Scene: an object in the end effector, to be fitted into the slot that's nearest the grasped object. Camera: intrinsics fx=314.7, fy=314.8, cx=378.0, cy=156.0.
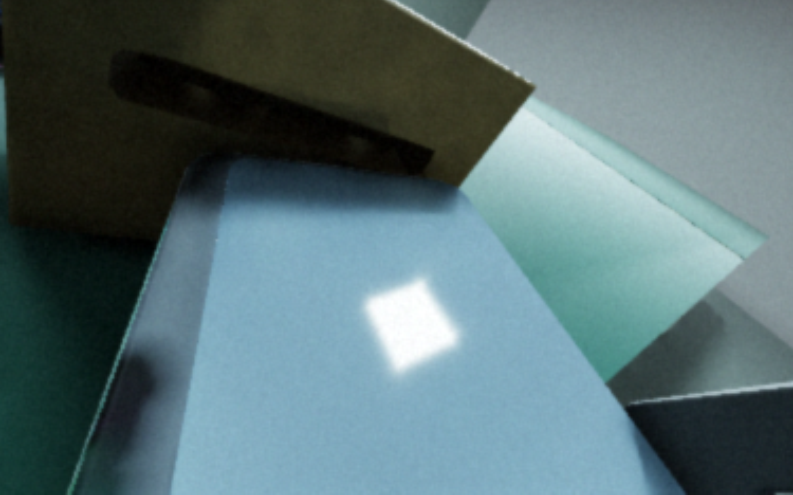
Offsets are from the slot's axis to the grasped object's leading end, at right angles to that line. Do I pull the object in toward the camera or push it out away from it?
Pull it in toward the camera, 17.3 mm.

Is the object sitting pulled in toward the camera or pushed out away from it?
Pushed out away from the camera, 17.3 mm.

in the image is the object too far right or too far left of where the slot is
too far right

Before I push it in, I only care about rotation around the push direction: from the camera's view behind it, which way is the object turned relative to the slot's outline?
Counterclockwise
